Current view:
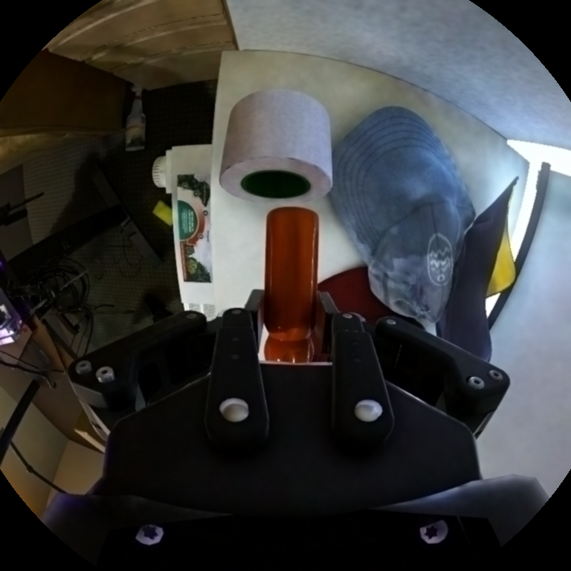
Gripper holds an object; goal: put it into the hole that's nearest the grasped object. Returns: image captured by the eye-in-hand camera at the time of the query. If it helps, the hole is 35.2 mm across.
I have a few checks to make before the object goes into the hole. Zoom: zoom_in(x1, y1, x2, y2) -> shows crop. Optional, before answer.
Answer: zoom_in(120, 120, 450, 450)
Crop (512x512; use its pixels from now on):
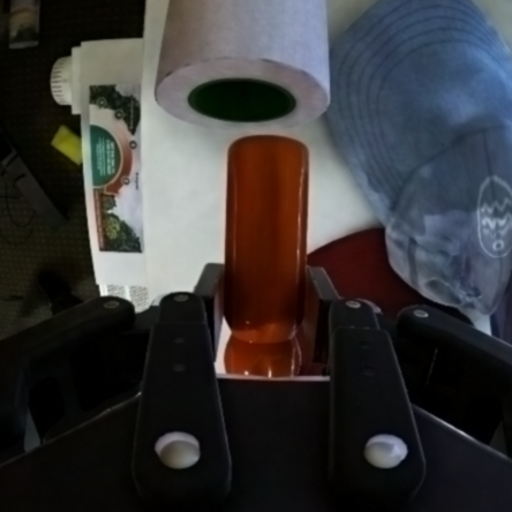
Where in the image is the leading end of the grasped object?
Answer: (268, 141)
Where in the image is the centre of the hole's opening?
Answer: (241, 103)
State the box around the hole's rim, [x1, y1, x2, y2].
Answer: [193, 80, 290, 120]
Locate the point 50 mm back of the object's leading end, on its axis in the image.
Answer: (264, 278)
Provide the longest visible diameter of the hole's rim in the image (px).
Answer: 97 px
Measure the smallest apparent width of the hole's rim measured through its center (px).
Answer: 39 px
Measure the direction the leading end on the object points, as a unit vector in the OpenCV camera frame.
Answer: [0.03, -0.99, -0.10]
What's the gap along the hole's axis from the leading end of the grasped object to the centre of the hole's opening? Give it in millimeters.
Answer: 13.5 mm
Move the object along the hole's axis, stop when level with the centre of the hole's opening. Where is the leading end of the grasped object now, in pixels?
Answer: (269, 108)
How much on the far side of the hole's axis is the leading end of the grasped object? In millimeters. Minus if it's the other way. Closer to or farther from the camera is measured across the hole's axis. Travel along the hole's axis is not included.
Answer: 3.5
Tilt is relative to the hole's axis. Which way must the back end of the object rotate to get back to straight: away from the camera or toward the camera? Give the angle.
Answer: Toward the camera, 6°
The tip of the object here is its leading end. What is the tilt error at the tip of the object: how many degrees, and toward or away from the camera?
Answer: 6° toward the camera
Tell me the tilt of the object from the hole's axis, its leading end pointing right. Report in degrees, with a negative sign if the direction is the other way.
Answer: -1
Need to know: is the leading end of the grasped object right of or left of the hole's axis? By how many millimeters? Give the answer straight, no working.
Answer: Right, 10.3 mm
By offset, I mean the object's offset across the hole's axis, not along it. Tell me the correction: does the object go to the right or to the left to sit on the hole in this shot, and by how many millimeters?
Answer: To the left, 10.3 millimeters
